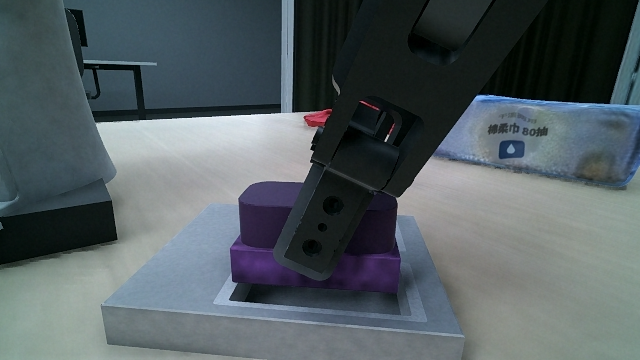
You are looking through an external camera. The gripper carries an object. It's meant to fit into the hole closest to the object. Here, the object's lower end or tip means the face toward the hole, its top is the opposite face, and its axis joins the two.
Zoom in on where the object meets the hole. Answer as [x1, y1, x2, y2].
[160, 40, 480, 360]
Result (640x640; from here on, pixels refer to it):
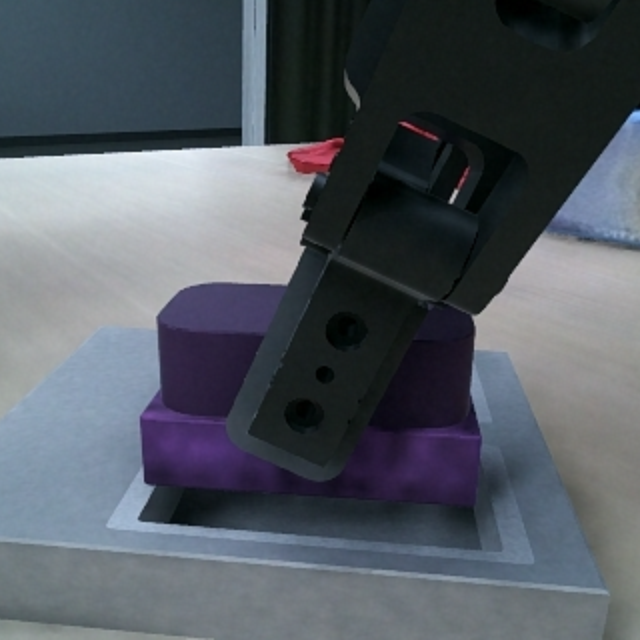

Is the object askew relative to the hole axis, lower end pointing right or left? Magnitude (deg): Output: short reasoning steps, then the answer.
Lower end at [314, 452]
10 mm back along its center line: [315, 409]
If it were straight, that would be at [316, 409]
The difference has a component of 1.1 px left
At about 4.9 px/mm, that's 1.1 / 4.9 = 0.2 mm
Its top leans asin(0.2 / 10) = 1° that way, so its lower end points right
Answer: right, 1°

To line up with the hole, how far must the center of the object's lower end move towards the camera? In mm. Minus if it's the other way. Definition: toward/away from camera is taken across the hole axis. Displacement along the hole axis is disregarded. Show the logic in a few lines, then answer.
Lower end at [314, 452], hole at [324, 482]
Gap along the axis ≈ 1.9 mm
Pushed straight in, it lands at [314, 460]
Its miss has a component of 21.0 px farther from the camera
Scale that way ≈ 2.71 px/mm
Offset = 21.0 / 2.71 = 7.7 mm
Answer: 7.7

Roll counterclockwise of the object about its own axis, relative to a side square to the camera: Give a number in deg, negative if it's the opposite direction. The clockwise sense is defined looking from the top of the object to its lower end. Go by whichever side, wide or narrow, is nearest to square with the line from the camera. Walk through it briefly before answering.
Across its lower end, its midline runs from [167, 443] to [467, 462]
Square to the camera, that would run from [164, 451] to [465, 454]
So it's rolled about 6° clockwise
Answer: -6
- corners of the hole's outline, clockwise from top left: [186, 428], [479, 450], [504, 552], [136, 521]
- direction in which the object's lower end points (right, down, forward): [-0.01, 0.95, 0.30]
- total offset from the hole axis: 8.0 mm
